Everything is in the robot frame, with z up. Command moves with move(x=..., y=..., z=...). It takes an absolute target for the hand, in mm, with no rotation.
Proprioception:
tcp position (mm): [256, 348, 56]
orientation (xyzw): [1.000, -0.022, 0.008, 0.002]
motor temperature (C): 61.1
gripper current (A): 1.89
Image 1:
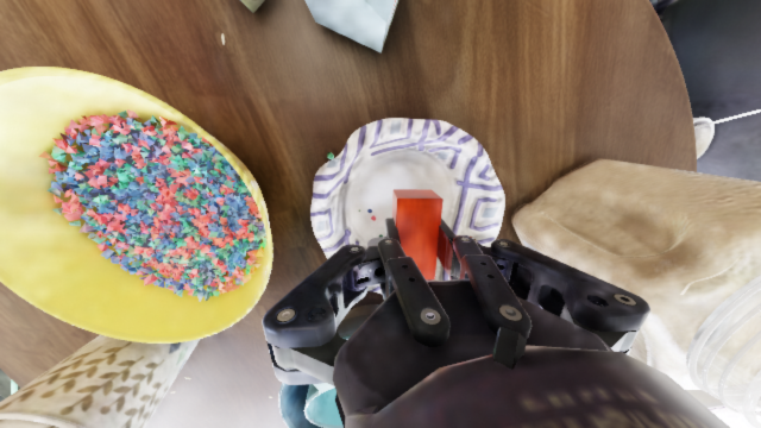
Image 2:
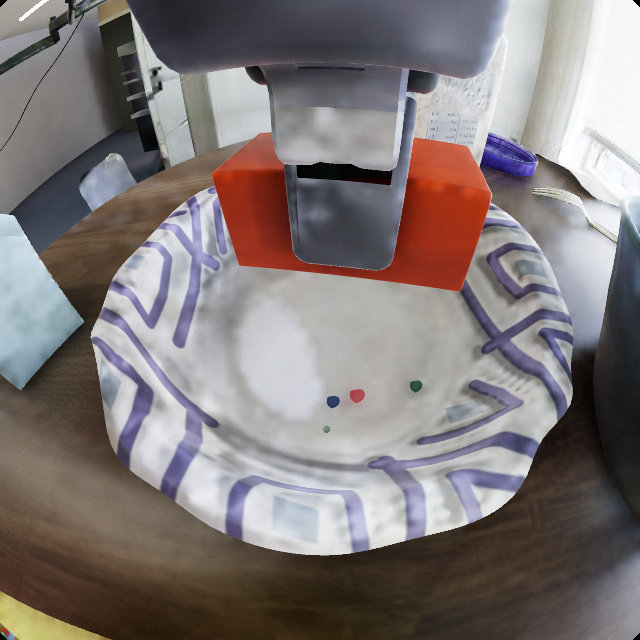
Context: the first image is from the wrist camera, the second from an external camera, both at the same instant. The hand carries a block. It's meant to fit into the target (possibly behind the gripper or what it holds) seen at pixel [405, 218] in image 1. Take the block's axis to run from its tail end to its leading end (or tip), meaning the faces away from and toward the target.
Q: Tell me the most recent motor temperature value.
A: 61.1 C

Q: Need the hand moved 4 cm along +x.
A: move(x=296, y=348, z=56)
